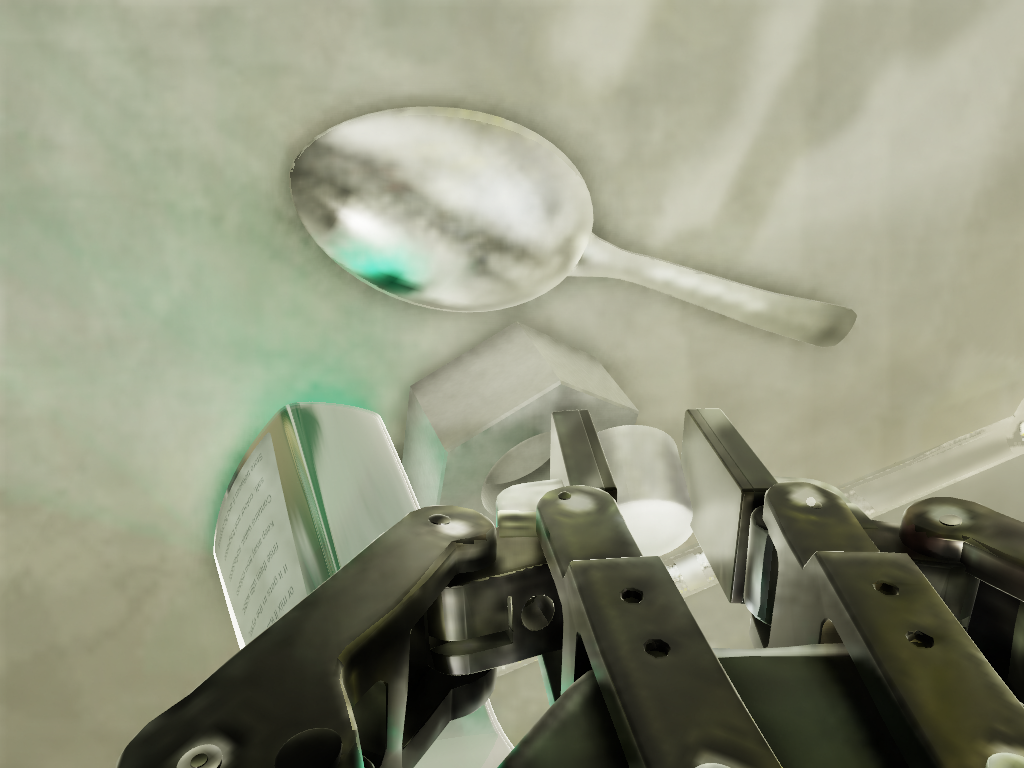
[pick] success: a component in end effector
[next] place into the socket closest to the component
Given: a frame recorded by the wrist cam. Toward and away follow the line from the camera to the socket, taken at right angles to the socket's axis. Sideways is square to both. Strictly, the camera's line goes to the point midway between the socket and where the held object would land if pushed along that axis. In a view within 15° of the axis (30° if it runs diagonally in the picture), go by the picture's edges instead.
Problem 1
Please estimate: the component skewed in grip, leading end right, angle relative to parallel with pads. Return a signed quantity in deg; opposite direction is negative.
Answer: -2
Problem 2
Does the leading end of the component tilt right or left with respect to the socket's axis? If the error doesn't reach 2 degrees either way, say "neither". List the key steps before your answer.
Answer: Leading end at (621, 459)
10 mm back along its center line: (630, 499)
If it were straight, that would be at (646, 493)
The difference has a component of 16.8 px left
At about 4.94 px/mm, that's 16.8 / 4.94 = 3.4 mm
Its tail end leans asin(3.4 / 10) = 20° that way, so its leading end points right
=> Right
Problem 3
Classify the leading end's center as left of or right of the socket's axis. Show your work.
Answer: Leading end at (621, 459), socket at (536, 476)
Gap along the axis ≈ 6.4 mm
Pushed straight in, it lands at (606, 439)
Its miss has a component of 78.5 px right
Scale that way ≈ 4.68 px/mm
Offset = 78.5 / 4.68 = 16.8 mm
=> Right
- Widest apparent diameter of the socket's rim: 121 px
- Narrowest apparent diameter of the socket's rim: 70 px
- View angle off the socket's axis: 55 degrees
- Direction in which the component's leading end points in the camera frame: [-0.09, -0.74, 0.66]
